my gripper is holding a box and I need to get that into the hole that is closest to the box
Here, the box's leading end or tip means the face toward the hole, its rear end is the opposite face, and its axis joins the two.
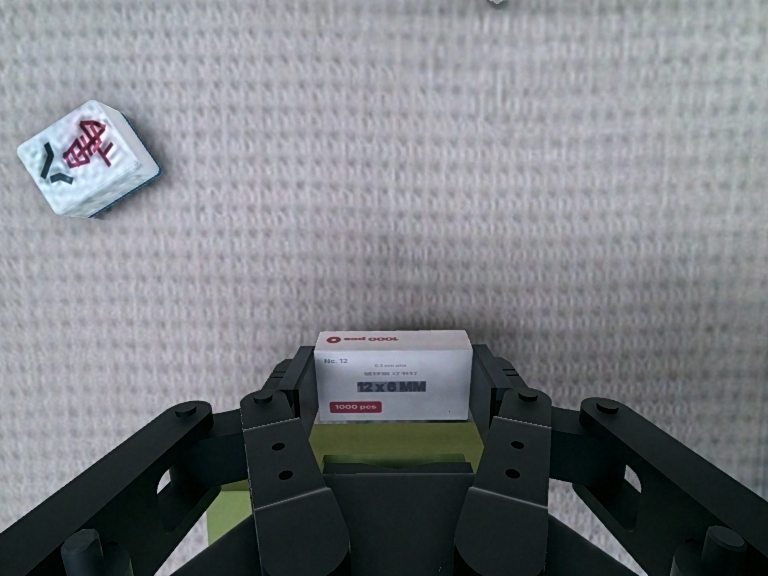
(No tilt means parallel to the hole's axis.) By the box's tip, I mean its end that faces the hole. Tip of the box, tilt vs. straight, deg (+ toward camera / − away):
-15°

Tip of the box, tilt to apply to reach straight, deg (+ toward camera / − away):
15°

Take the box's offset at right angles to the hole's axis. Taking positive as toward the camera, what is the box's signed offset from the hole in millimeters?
+5.3 mm

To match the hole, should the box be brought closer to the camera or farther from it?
Farther

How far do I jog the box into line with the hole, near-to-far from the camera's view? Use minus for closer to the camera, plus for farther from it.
+5.3 mm
